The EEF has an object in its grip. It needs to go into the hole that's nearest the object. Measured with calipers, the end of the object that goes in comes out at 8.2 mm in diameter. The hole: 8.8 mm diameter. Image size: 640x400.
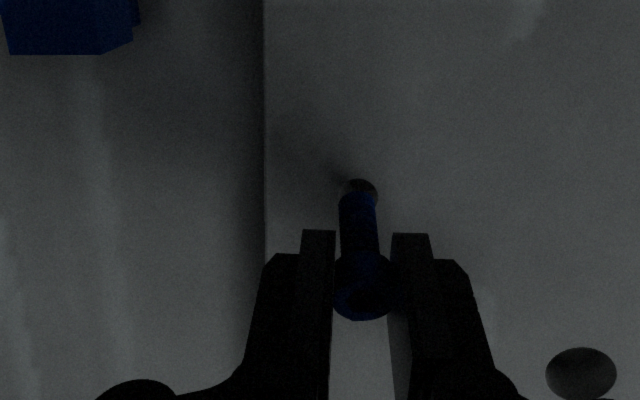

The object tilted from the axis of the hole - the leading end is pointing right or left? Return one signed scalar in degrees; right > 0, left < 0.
-13
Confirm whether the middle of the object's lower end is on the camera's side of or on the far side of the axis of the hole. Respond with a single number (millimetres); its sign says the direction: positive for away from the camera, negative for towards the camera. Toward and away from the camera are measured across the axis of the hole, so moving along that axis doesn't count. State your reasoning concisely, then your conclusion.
Leading end at (356, 203), hole at (358, 196)
Gap along the axis ≈ 4.7 mm
Pushed straight in, it lands at (358, 195)
Its miss has a component of 1.6 px towards the camera
Scale that way ≈ 3.87 px/mm
Offset = 1.6 / 3.87 = 0.4 mm
Final answer: -0.4
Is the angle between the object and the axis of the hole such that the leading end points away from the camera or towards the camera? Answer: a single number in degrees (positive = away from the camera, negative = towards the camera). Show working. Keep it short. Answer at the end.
Leading end at (356, 203)
20 mm back along its center line: (361, 270)
If it were straight, that would be at (345, 244)
The difference has a component of 23.6 px away from the camera
At about 4.29 px/mm, that's 23.6 / 4.29 = 5.5 mm
Its rear end leans asin(5.5 / 20) = 16° that way, so its leading end points towards the camera
Final answer: -16
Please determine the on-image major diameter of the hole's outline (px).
38 px
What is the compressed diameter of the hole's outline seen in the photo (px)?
34 px
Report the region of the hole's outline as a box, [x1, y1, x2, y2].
[339, 179, 377, 214]
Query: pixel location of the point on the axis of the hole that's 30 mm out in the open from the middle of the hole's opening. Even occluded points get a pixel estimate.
(342, 259)
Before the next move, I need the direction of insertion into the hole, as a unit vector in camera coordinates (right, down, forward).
[0.16, -0.41, 0.90]
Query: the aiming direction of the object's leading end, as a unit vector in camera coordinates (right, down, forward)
[-0.01, -0.68, 0.73]
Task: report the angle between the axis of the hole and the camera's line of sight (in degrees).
25 deg
